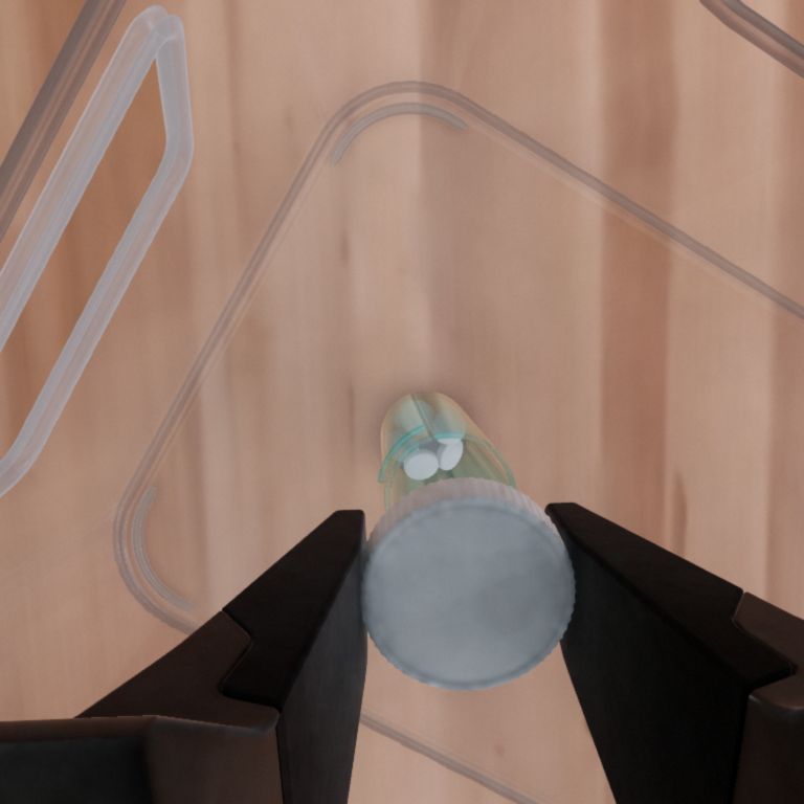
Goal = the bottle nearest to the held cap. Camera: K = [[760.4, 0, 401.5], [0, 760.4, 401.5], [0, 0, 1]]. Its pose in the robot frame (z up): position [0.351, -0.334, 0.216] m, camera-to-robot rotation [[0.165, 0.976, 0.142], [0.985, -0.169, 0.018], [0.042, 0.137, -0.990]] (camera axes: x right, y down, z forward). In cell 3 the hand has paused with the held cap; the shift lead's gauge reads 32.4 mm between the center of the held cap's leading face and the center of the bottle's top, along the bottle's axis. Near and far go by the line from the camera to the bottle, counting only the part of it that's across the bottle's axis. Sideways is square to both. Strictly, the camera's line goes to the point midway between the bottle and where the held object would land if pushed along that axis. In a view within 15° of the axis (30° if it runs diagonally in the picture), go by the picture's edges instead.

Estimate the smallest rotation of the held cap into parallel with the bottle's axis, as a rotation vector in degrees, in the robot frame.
[-2, -7, 0]
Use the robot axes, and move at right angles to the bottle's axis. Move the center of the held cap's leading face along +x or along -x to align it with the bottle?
-x
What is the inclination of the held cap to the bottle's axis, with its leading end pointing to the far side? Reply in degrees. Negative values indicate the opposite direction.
-6
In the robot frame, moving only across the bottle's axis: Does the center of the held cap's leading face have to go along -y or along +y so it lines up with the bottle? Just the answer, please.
+y
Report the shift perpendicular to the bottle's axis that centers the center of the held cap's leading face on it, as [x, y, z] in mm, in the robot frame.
[-0.6, 2.0, 0.0]
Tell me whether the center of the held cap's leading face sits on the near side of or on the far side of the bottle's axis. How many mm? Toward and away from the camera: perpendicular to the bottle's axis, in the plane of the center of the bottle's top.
far side, 0.2 mm
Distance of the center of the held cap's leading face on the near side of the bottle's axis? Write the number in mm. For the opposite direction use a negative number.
-0.2
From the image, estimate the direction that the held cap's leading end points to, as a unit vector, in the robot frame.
[-0.12, 0.04, -0.99]
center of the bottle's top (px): [451, 498]
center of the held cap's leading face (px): [462, 572]
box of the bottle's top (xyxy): [384, 432, 517, 562]
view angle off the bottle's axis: 16°
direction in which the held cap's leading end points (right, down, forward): [-0.02, -0.26, 0.97]
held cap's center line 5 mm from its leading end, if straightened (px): [467, 587]
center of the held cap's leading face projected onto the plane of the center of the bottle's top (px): [439, 504]
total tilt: 7°
